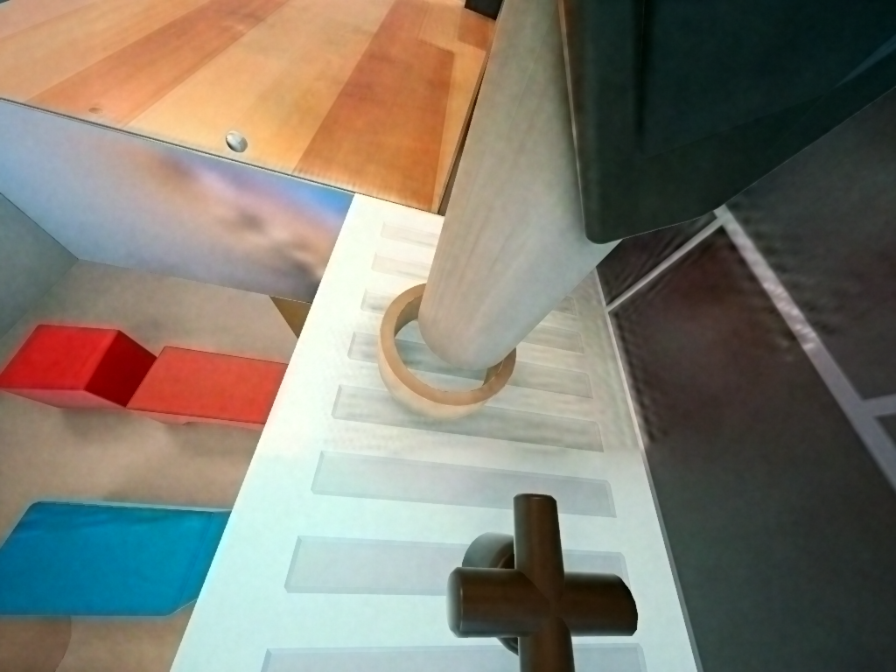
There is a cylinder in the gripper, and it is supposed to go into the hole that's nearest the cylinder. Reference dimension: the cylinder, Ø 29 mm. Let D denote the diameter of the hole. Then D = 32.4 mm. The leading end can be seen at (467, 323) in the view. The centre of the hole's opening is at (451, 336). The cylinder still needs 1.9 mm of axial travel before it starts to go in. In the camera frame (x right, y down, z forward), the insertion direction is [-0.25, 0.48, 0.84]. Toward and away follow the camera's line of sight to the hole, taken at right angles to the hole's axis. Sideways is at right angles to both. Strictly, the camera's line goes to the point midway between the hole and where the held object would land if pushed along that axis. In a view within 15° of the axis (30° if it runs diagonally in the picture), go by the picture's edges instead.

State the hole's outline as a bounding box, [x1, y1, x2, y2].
[394, 290, 504, 391]
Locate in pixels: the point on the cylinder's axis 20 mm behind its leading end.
(492, 280)
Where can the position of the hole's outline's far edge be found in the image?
(473, 299)
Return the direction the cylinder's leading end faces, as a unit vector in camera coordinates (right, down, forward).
[-0.24, 0.47, 0.85]
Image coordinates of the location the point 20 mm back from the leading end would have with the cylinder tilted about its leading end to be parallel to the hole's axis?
(493, 279)
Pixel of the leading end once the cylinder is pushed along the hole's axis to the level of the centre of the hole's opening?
(465, 327)
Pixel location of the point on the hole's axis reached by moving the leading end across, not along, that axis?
(453, 333)
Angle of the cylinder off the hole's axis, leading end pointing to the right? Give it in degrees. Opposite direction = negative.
0
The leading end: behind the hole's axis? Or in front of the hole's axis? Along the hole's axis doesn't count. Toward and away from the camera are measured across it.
behind
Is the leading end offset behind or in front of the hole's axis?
behind
